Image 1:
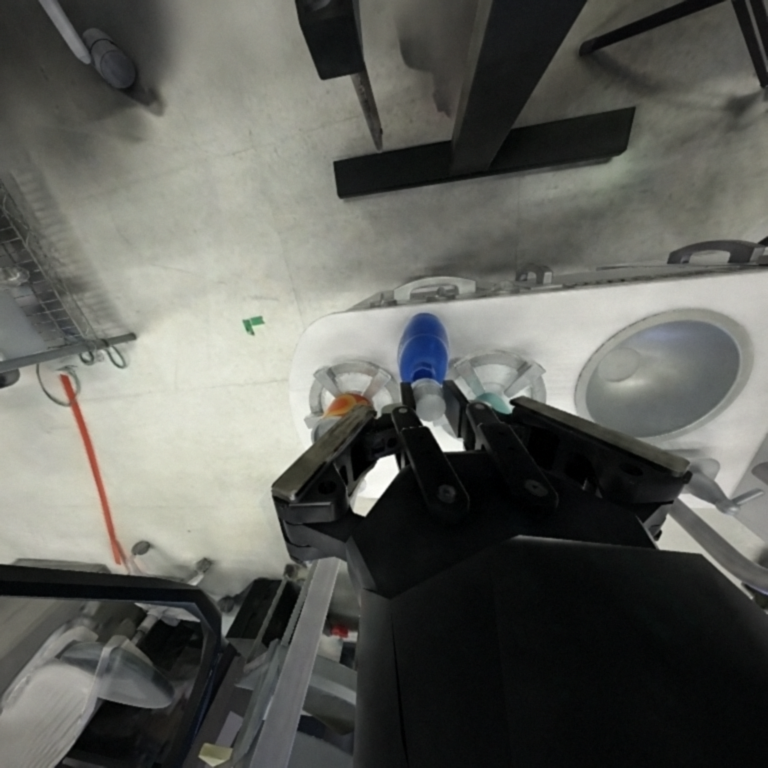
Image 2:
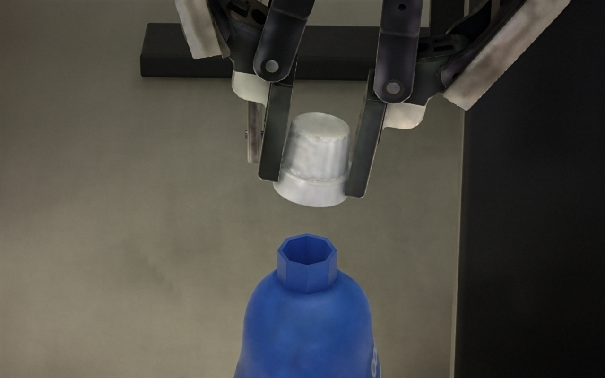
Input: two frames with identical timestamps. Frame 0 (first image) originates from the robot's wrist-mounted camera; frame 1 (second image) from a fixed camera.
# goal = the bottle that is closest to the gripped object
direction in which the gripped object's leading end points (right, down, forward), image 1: [-0.01, -0.32, 0.95]
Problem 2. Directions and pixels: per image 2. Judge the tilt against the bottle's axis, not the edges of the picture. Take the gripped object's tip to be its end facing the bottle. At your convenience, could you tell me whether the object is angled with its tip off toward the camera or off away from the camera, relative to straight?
Toward
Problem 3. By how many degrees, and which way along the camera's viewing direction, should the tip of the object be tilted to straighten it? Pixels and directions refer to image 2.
4.4° away from the camera
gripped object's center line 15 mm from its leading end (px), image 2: (317, 148)
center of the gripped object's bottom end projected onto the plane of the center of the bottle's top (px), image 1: (424, 380)
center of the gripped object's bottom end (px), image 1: (424, 394)
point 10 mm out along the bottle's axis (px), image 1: (423, 383)
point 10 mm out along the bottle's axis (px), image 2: (307, 224)
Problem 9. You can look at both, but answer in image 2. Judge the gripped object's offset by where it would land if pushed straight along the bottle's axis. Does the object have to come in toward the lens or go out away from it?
out
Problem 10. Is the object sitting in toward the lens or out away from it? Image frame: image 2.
in
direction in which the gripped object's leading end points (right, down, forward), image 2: [-0.15, 0.87, 0.48]
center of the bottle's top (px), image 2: (306, 249)
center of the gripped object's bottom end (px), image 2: (310, 189)
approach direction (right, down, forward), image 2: [0.00, 0.84, 0.55]
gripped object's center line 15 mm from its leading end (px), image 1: (428, 403)
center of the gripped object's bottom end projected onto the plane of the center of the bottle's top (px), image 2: (310, 253)
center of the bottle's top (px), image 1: (423, 378)
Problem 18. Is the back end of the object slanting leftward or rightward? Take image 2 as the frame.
It slants rightward.
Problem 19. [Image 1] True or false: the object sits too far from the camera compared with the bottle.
True
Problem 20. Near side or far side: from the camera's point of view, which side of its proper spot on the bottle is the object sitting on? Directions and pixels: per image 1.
Far side
